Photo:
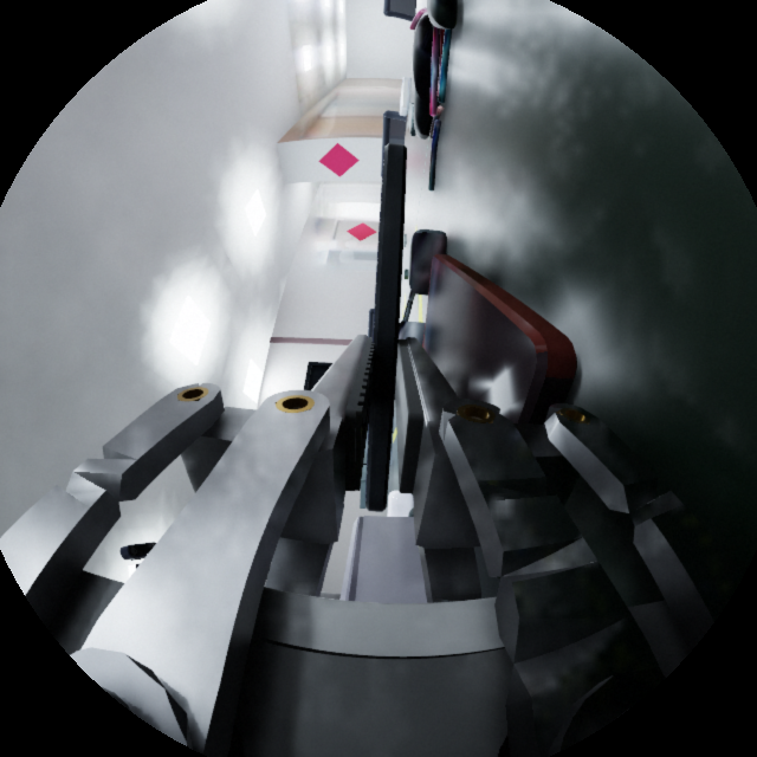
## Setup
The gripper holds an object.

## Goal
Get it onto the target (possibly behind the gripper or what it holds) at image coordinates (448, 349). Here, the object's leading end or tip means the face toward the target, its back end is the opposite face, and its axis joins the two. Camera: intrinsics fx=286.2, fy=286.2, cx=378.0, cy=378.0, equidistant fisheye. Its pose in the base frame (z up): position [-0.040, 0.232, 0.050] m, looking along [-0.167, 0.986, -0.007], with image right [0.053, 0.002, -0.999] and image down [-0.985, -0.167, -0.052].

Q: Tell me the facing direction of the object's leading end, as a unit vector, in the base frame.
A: [0.00, -0.02, -1.00]

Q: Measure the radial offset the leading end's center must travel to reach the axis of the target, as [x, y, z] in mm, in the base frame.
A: [1.1, -3.6, 0.0]

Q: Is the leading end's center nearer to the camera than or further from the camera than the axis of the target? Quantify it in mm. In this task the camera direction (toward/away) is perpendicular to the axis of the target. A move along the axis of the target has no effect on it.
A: Hard to tell from this view: probably between 2.0 mm further and 13.0 mm further. A closer look or another angle would help.

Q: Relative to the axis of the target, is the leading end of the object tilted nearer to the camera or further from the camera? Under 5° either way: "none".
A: none

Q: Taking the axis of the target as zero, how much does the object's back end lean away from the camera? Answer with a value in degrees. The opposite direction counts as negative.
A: 1

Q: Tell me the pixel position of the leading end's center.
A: (393, 347)

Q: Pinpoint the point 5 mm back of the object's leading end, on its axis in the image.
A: (383, 347)

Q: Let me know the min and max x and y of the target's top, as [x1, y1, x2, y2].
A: [421, 253, 549, 540]

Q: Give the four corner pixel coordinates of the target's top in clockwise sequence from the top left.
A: (432, 253), (549, 351), (463, 540), (421, 349)

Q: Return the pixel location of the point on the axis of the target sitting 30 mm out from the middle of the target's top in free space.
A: (391, 345)

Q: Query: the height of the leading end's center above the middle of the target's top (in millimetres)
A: 28.6 mm

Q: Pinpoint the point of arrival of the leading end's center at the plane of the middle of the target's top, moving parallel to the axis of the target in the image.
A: (446, 350)

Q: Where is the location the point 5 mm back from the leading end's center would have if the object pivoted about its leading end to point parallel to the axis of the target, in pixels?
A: (383, 347)

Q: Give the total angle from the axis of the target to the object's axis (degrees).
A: 1°
